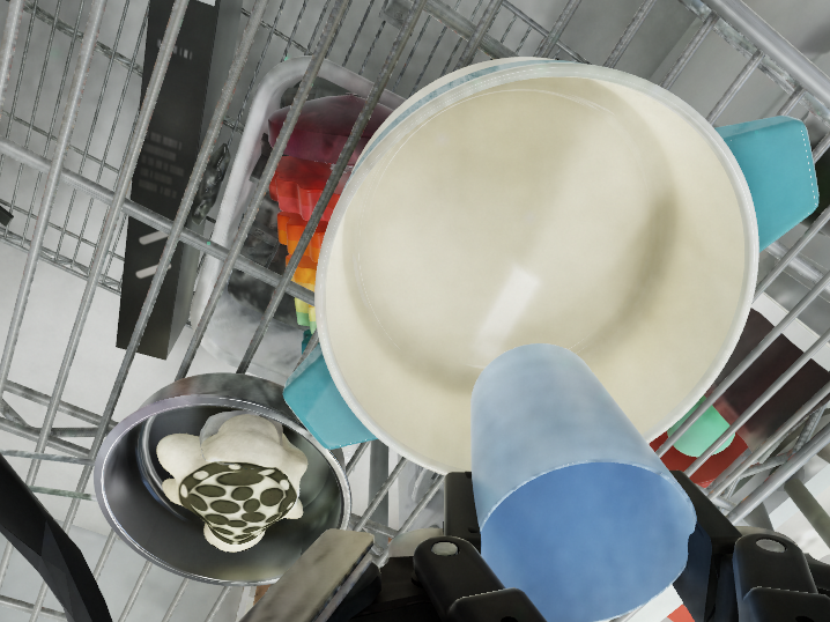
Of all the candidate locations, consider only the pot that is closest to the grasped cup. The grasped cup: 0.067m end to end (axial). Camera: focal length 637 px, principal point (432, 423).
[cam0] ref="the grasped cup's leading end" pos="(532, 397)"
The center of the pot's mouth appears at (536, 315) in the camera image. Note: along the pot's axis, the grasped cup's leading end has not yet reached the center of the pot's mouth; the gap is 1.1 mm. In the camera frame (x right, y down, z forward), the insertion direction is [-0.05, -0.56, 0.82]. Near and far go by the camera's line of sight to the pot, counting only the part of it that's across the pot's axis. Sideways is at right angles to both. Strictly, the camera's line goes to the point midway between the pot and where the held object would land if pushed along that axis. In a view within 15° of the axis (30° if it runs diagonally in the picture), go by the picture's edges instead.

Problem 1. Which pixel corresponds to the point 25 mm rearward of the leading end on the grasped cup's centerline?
(548, 444)
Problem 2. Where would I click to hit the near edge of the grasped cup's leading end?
(511, 346)
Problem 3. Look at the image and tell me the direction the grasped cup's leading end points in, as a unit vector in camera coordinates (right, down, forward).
[-0.04, -0.54, 0.84]
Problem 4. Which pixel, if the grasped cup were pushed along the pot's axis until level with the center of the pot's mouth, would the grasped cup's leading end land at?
(531, 396)
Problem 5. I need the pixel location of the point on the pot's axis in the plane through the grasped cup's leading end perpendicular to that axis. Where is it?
(537, 317)
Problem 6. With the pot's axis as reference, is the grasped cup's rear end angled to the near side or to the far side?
Near side
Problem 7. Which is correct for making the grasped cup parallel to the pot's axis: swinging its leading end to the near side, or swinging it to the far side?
Near side
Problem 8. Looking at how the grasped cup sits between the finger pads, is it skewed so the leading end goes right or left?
Left
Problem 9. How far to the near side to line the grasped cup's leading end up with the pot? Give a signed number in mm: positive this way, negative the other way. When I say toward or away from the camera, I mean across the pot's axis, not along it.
24.9
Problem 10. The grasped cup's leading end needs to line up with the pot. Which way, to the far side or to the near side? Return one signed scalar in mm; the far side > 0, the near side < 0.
-24.9
